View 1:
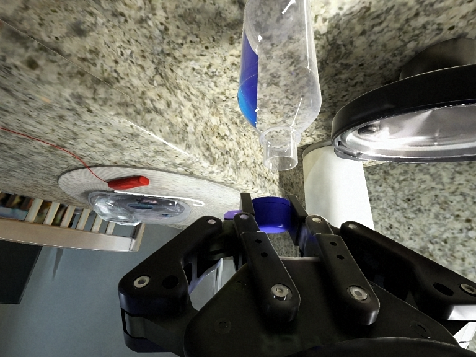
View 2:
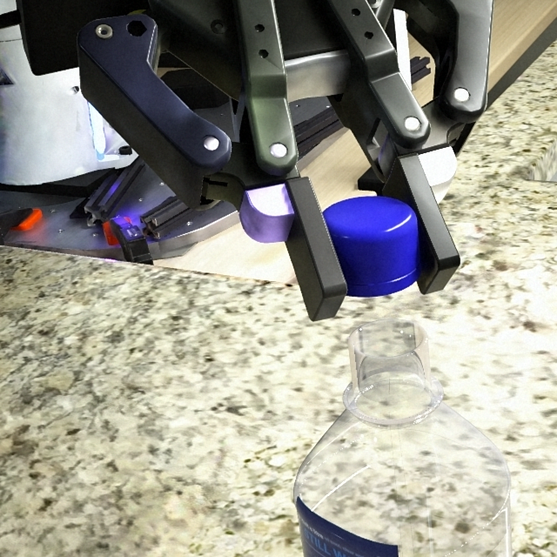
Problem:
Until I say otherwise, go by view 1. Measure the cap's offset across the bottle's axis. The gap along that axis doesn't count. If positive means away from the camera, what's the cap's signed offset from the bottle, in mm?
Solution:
+6.7 mm
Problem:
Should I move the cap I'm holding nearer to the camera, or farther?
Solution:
I should move it nearer.
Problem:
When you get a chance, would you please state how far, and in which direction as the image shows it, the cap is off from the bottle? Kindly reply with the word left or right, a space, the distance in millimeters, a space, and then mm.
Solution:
left 8.6 mm
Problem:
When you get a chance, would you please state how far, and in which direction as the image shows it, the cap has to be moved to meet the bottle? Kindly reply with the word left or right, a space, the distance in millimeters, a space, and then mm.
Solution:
right 8.6 mm
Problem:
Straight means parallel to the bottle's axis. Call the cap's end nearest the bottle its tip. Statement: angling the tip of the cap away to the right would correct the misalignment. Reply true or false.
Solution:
true
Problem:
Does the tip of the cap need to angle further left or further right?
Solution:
Further right
